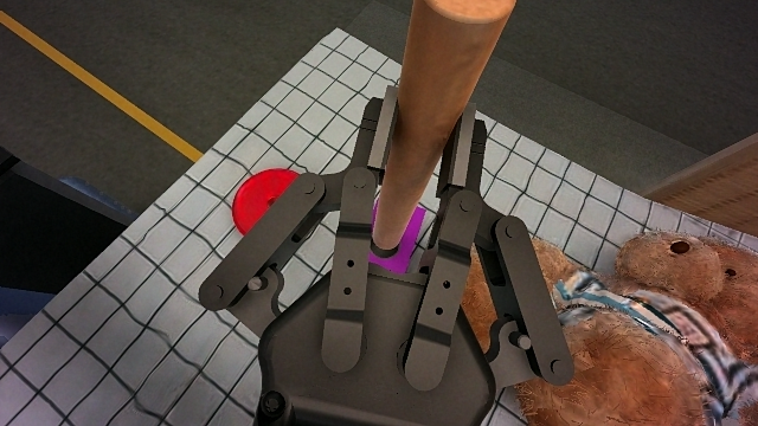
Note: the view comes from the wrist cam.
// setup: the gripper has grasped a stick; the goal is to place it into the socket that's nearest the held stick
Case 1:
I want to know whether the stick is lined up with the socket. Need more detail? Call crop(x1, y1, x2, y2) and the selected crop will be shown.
crop(330, 160, 450, 280)
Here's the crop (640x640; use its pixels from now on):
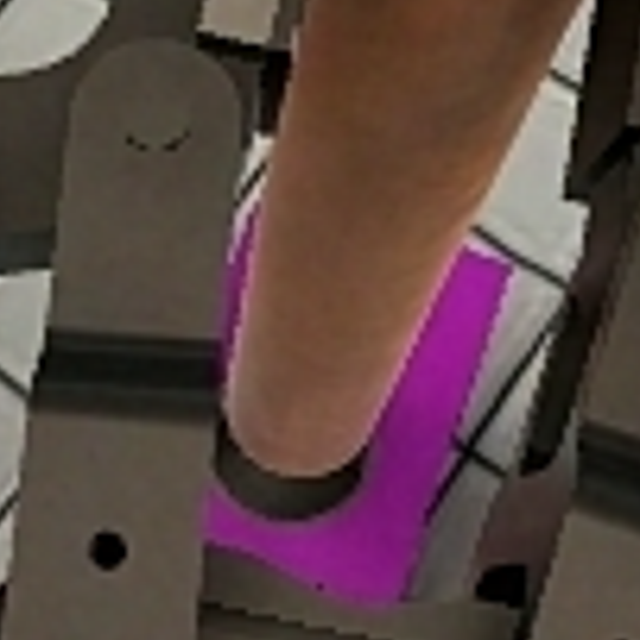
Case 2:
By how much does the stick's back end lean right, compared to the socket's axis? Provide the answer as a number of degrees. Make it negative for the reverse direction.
1
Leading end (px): (299, 406)
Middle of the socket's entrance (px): (289, 442)
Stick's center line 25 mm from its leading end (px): (313, 364)
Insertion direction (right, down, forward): [-0.06, 0.37, 0.93]
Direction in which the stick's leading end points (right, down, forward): [-0.07, 0.36, 0.93]
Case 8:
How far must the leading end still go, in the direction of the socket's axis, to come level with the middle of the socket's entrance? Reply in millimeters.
Hard to tell from this far: probably 14 to 47 mm. A closer look would help.
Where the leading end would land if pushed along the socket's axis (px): (289, 441)
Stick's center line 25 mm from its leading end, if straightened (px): (311, 363)
